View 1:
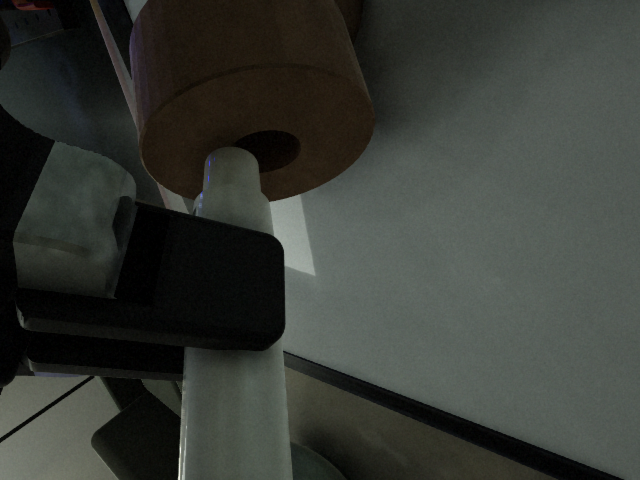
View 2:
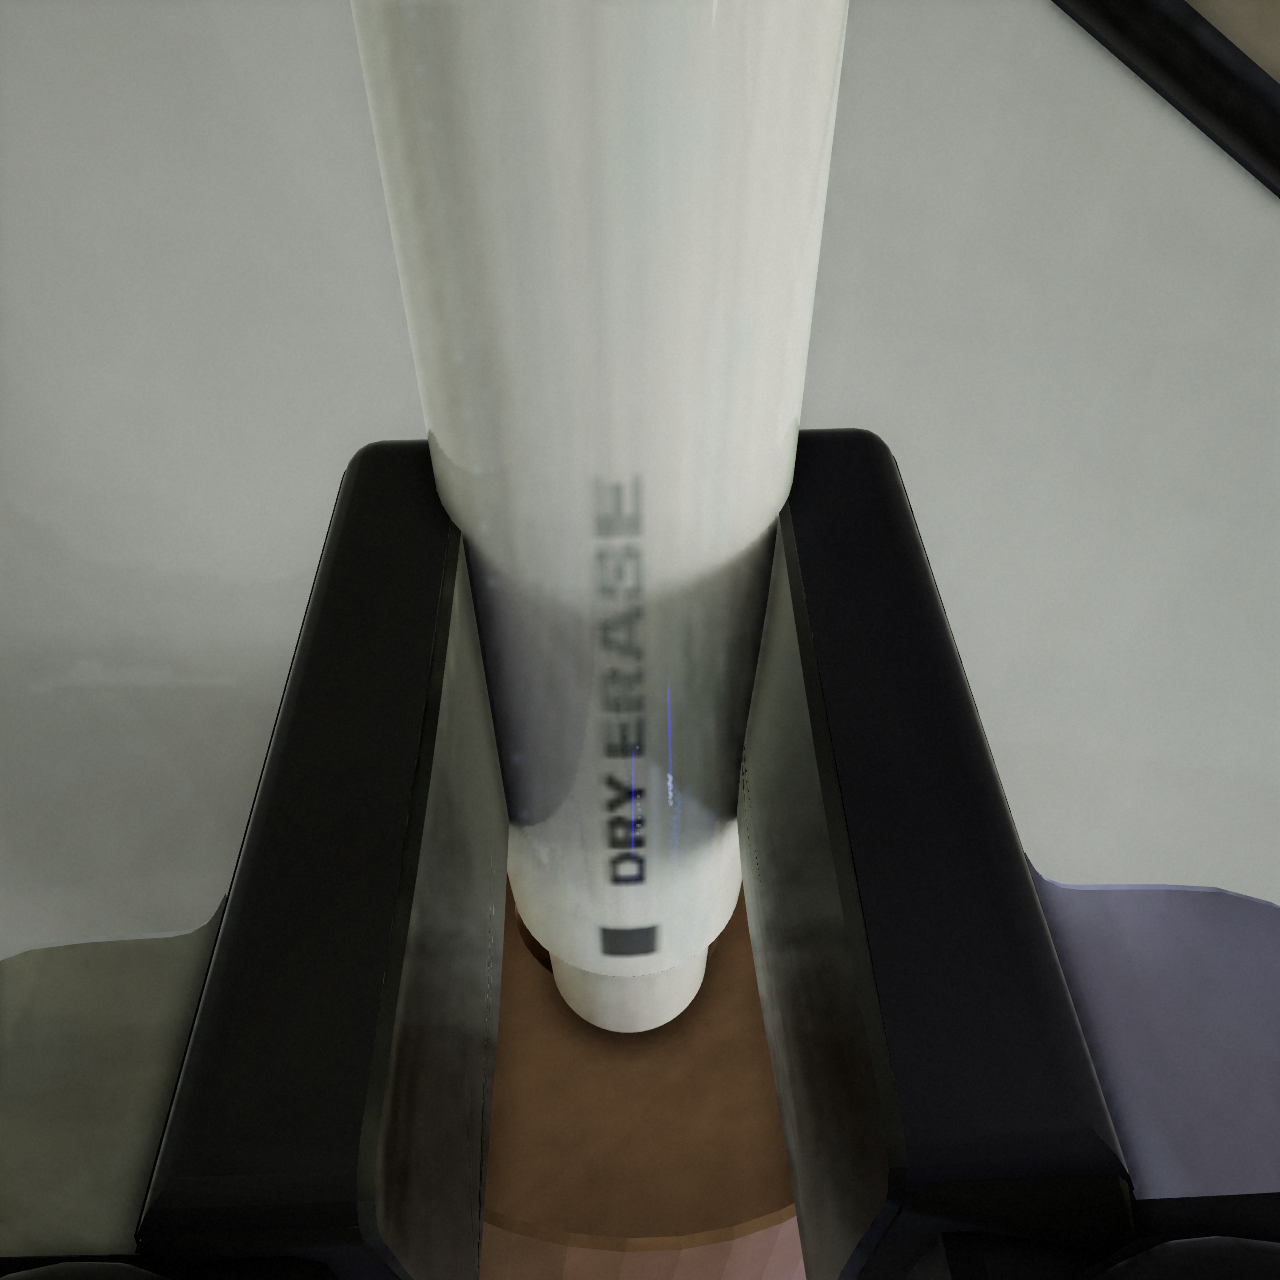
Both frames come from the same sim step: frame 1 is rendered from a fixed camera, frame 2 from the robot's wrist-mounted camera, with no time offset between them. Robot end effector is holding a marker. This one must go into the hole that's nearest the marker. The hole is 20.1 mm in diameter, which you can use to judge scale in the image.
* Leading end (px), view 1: (232, 163)
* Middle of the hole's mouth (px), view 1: (264, 153)
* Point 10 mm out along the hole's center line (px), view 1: (271, 185)
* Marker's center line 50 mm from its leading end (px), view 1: (234, 361)
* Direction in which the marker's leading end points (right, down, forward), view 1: [-0.13, -0.84, 0.53]
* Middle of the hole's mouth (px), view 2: (618, 910)
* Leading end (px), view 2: (629, 962)
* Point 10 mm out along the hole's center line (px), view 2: (631, 834)
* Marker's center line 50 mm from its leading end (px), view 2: (615, 470)
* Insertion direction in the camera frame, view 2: [-0.13, 0.85, 0.51]
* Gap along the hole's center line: 4 mm
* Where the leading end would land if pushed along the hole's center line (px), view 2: (623, 994)
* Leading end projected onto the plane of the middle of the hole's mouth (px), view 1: (229, 149)
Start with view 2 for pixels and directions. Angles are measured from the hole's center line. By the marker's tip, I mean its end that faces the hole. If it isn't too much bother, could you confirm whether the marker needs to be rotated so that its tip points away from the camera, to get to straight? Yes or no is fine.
No
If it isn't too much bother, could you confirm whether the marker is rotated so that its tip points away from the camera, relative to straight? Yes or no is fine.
Yes
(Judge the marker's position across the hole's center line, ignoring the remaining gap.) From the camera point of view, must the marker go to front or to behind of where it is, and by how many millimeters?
To behind, 10 mm
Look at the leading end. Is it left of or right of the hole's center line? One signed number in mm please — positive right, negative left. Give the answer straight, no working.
2
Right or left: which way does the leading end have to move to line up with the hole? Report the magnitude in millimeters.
Left, 2 mm
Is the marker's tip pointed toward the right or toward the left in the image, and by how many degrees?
Toward the right, 6.3°
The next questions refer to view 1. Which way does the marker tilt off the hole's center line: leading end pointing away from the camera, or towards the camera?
Away
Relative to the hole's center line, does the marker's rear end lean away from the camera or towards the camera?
Towards
